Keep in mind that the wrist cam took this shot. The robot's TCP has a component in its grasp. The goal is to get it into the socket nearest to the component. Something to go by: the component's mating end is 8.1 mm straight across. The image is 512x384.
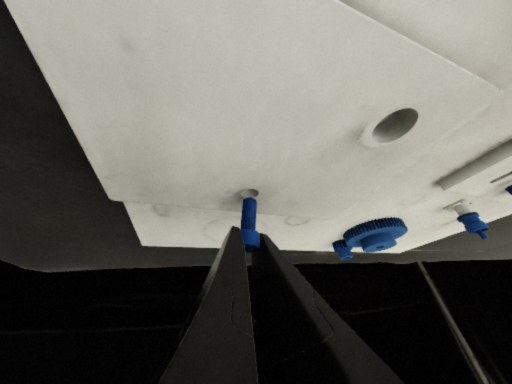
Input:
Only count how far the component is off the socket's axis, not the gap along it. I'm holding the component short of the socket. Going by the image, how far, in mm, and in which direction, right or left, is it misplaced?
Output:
1 mm, left
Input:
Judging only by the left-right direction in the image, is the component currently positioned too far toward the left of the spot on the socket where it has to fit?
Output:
Yes
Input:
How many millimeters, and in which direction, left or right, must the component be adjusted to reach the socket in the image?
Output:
1 mm, right
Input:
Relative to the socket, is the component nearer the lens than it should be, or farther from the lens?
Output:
Farther
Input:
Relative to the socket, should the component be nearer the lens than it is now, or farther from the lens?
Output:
Nearer
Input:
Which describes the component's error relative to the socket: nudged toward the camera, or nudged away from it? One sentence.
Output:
It's nudged away from the camera.
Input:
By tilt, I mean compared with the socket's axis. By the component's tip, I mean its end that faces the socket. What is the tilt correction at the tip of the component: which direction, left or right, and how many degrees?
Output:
Left, 7°
